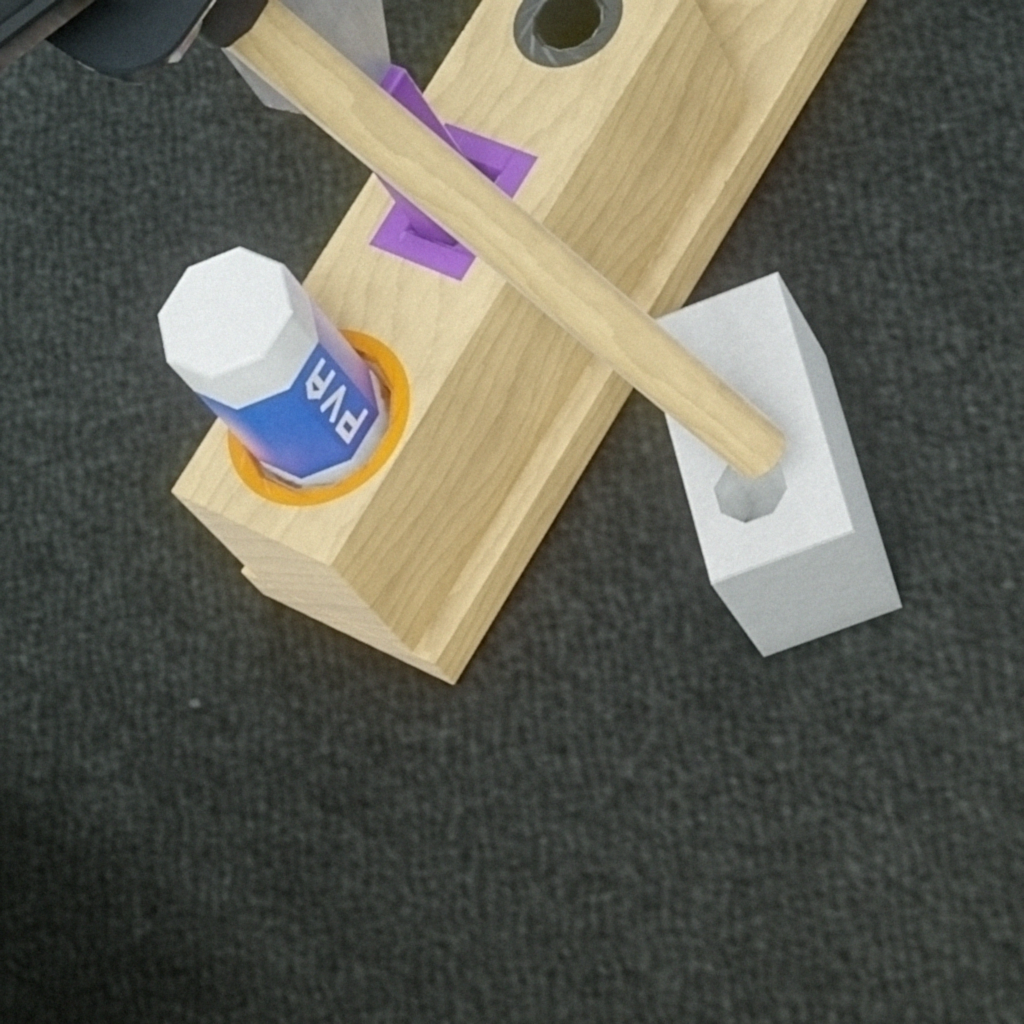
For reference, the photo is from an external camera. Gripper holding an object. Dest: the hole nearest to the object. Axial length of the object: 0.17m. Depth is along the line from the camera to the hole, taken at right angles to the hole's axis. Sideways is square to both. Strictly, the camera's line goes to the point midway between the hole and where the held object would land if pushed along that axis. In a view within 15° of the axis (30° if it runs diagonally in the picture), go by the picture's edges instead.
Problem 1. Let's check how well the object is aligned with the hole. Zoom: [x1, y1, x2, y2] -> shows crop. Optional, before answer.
[640, 310, 950, 620]
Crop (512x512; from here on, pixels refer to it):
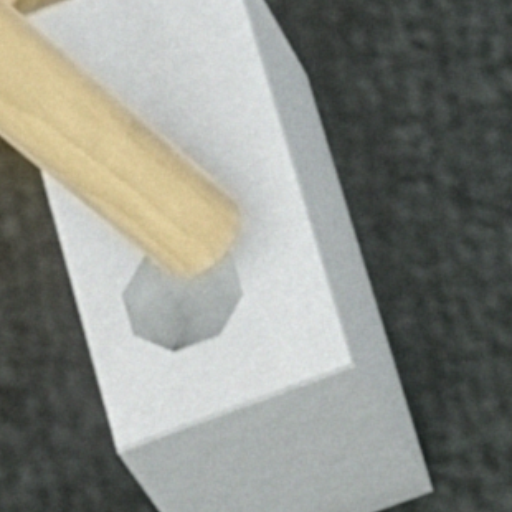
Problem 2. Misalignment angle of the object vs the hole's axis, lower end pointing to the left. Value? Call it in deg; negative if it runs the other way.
-14.0
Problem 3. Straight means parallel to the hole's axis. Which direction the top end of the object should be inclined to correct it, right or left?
It should be inclined to the right.
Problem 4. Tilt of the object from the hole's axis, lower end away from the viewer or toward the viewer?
toward
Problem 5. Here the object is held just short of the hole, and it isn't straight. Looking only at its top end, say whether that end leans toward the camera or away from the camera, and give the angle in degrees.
Away from the camera, 22.5°
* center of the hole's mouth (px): (182, 294)
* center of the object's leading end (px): (206, 239)
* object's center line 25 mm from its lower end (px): (53, 111)
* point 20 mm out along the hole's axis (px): (127, 211)
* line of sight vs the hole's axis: 31.2°
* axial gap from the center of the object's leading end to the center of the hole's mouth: 8.1 mm
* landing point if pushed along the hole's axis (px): (227, 272)
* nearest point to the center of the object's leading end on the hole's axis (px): (160, 261)
